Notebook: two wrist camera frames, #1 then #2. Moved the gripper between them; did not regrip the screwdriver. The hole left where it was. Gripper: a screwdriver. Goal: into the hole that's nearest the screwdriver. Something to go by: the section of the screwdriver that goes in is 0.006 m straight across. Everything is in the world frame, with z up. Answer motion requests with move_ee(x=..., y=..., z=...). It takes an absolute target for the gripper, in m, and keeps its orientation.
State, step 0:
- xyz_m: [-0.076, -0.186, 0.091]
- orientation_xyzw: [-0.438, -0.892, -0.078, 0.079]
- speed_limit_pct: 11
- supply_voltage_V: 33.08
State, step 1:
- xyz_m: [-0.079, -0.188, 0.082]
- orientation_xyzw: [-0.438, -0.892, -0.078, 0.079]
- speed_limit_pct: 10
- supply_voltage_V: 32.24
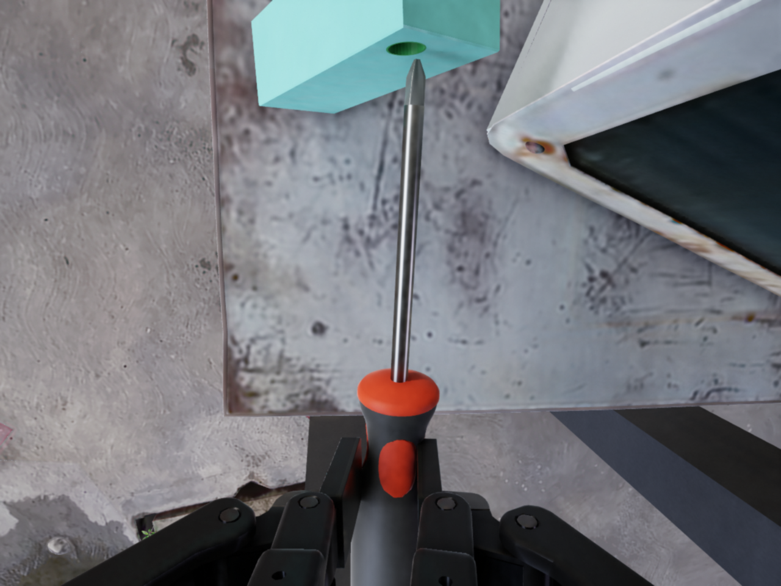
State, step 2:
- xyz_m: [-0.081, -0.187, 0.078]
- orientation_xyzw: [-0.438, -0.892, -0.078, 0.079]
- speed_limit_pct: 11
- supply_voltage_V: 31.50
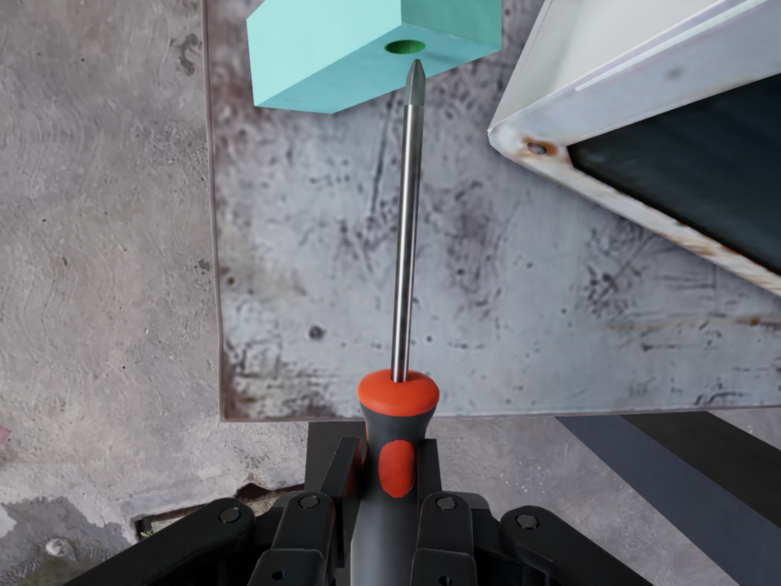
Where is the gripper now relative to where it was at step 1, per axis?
[-0.002, 0.001, -0.004]
